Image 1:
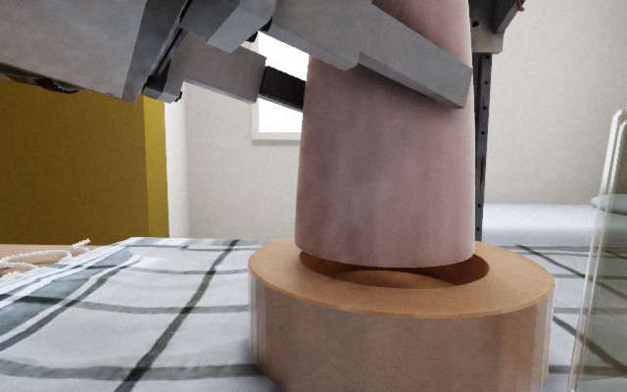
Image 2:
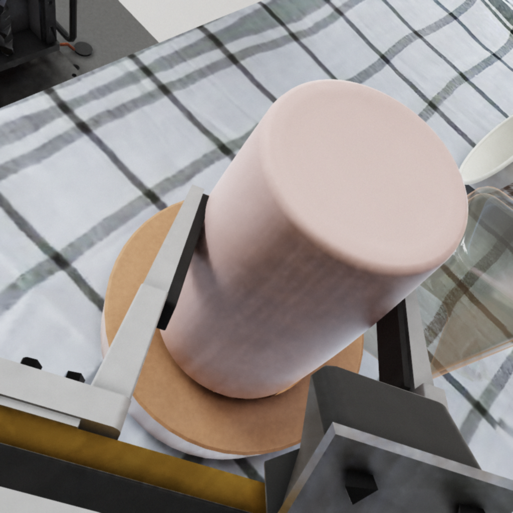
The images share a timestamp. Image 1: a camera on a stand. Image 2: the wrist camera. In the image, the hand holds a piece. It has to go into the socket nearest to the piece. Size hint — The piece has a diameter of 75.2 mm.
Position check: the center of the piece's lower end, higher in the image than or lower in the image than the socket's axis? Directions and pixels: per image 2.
Lower

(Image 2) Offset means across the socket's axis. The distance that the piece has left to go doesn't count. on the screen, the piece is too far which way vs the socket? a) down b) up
a

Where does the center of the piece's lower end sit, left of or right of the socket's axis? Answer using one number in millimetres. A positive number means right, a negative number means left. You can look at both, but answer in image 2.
-2.9

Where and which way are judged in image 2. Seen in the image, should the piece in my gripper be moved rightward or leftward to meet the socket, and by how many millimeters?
Rightward, 2.9 mm

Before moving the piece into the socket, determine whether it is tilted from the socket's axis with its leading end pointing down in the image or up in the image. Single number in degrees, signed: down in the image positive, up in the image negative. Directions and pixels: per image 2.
1.1
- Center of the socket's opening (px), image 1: [389, 256]
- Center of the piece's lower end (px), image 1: [380, 243]
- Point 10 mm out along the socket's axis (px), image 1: [390, 234]
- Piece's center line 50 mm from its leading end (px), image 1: [384, 127]
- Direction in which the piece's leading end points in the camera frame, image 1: [-0.02, 1.00, 0.10]
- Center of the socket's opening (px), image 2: [245, 309]
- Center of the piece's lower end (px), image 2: [243, 311]
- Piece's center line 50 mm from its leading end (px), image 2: [285, 263]
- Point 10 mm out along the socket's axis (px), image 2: [252, 302]
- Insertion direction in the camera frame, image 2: [-0.33, 0.41, 0.85]
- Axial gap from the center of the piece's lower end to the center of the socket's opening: 5.6 mm
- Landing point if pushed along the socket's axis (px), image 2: [239, 315]
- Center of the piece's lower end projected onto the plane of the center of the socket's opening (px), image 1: [380, 256]

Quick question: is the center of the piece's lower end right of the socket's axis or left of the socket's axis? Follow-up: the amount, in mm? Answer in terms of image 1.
Left, 4.1 mm

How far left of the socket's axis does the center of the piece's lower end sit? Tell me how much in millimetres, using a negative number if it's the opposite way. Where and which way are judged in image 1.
4.1
